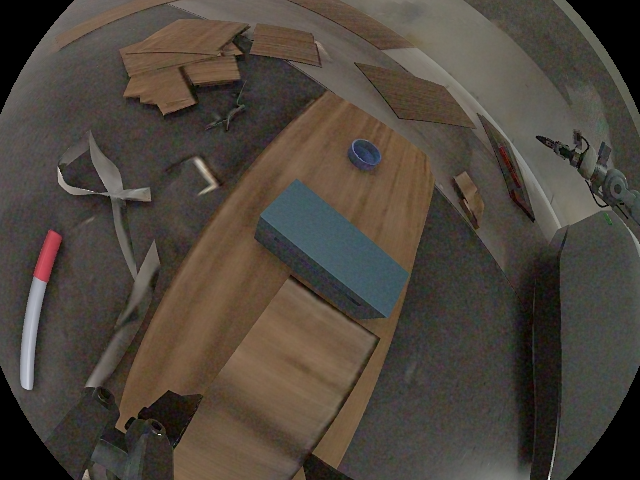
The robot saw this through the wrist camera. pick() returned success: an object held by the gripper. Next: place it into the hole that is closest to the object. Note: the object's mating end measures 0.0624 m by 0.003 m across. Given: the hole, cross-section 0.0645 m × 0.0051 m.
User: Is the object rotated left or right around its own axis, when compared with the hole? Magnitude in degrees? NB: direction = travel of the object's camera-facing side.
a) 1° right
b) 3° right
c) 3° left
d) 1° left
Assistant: c

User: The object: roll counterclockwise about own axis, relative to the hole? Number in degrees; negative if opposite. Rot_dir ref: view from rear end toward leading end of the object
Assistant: +3

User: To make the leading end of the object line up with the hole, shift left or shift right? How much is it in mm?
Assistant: Left, 20 mm

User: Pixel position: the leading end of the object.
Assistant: (337, 309)

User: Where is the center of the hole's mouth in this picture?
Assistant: (318, 273)

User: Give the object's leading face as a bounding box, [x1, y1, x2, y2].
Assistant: [289, 274, 380, 338]

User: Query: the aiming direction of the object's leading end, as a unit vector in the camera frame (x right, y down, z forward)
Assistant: [0.52, -0.71, 0.48]

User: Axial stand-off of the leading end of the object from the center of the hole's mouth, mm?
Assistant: 13 mm

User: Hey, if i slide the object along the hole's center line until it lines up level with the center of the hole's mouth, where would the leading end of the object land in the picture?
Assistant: (348, 290)

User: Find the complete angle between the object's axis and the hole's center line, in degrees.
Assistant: 1°

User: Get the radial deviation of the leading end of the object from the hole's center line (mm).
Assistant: 20 mm
